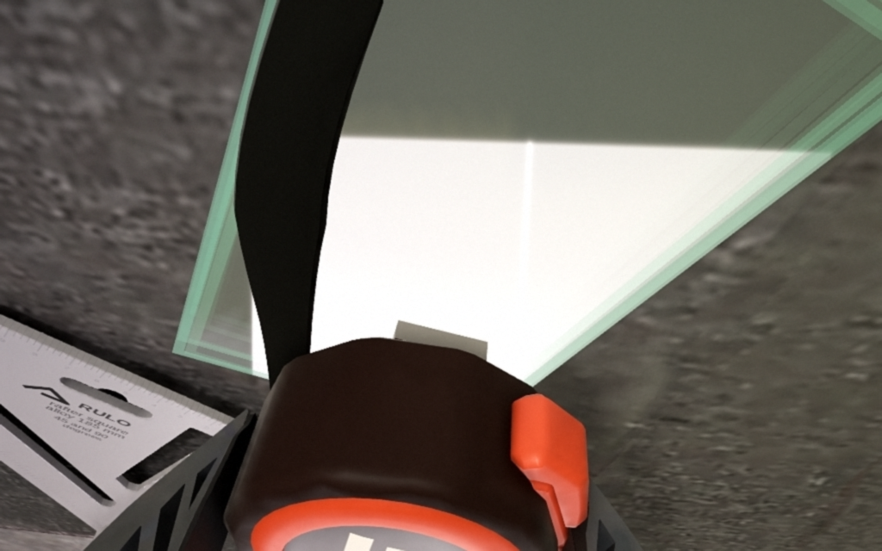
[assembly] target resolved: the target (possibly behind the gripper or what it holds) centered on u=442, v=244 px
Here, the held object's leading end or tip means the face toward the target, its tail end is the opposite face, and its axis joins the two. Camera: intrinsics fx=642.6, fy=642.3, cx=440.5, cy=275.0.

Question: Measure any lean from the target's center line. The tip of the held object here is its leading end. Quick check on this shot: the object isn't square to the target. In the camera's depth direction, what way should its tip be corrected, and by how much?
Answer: Toward the camera, 7°
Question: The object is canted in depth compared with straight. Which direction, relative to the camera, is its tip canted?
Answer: Away from the camera
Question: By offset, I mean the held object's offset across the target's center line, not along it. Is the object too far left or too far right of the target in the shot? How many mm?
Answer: Left, 13.0 mm
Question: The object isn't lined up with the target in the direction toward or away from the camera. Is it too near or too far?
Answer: Too far
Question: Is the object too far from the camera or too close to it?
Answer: Too far from the camera, by 4.2 mm.
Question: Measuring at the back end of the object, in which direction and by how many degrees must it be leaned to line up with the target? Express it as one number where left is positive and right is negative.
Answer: -2°
